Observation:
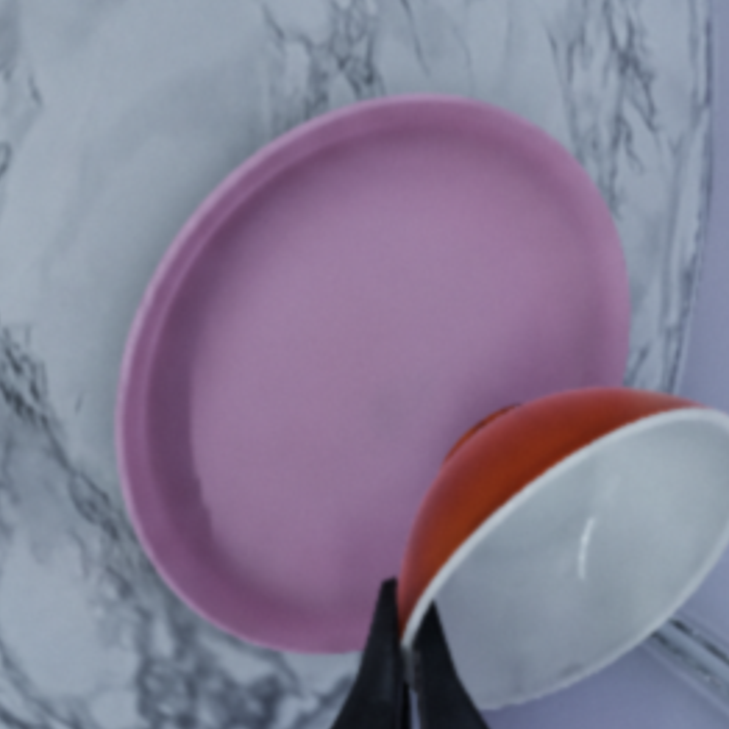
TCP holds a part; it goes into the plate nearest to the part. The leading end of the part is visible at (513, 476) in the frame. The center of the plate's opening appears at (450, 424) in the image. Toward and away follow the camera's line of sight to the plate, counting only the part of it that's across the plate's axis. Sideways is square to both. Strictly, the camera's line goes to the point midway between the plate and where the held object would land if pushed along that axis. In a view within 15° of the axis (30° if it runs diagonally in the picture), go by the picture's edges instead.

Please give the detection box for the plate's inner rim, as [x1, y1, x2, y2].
[126, 104, 627, 650]

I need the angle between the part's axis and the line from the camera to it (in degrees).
49°

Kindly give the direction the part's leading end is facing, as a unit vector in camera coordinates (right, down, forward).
[-0.33, -0.50, 0.80]

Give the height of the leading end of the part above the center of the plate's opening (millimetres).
11.2 mm

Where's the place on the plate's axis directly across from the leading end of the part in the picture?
(472, 439)

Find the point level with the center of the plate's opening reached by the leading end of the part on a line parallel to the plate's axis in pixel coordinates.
(492, 461)

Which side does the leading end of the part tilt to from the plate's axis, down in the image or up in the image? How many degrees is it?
Up, 13°

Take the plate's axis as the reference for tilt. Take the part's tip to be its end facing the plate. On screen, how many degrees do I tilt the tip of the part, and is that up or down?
13°, down

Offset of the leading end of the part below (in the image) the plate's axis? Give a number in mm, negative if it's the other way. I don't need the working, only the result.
+2.4

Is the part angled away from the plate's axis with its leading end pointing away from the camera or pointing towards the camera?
Away

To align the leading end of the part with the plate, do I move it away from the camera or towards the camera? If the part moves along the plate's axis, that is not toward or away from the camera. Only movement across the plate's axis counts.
Towards

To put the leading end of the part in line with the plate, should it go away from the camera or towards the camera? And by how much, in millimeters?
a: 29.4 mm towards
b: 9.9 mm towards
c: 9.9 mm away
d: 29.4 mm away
a
